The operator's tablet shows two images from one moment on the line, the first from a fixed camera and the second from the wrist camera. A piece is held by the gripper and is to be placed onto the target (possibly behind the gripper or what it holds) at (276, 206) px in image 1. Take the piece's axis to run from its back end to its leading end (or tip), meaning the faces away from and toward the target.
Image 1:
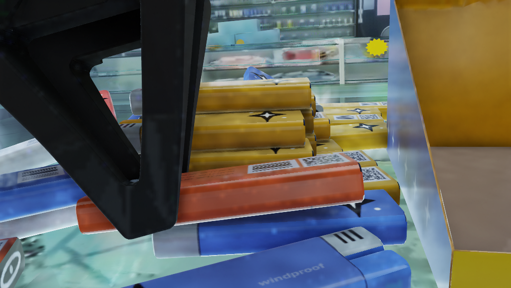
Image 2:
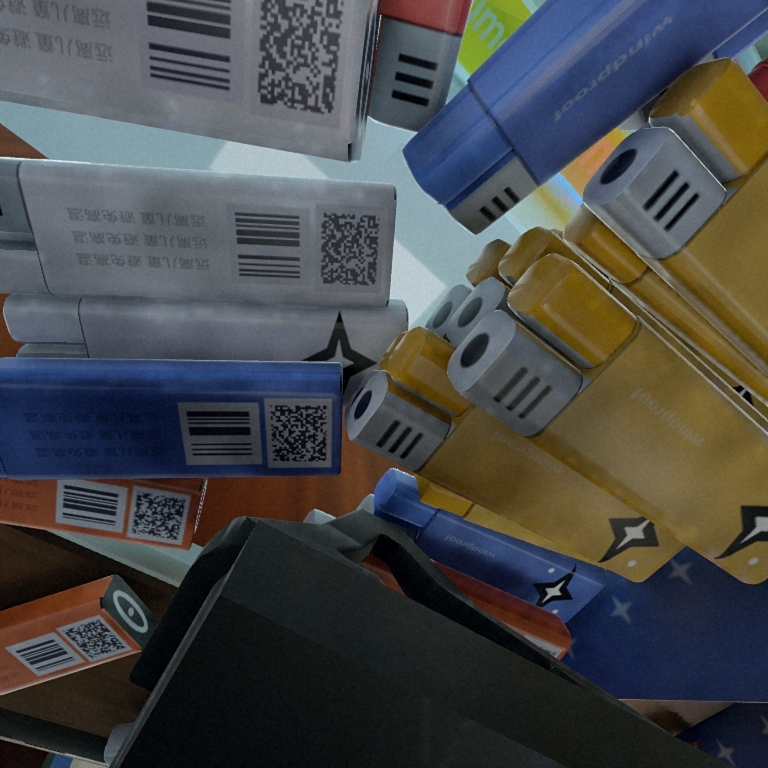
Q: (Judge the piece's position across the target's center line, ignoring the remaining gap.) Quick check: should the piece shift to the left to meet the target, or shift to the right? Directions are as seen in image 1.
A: It should shift to the right.

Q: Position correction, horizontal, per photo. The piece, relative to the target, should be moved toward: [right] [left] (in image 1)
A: Right

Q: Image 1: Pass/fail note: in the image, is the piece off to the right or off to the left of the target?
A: Off to the left

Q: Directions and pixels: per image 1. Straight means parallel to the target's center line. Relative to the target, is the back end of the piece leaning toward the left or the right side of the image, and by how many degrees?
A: Toward the left side, 4 degrees

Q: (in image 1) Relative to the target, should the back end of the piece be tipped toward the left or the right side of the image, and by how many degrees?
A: Toward the right side, 4 degrees

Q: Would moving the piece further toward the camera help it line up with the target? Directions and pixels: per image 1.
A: No

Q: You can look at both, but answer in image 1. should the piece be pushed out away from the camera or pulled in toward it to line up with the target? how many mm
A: pushed out away from the camera, 13 mm

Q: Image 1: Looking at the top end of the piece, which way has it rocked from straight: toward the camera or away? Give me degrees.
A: Away from the camera, 9°
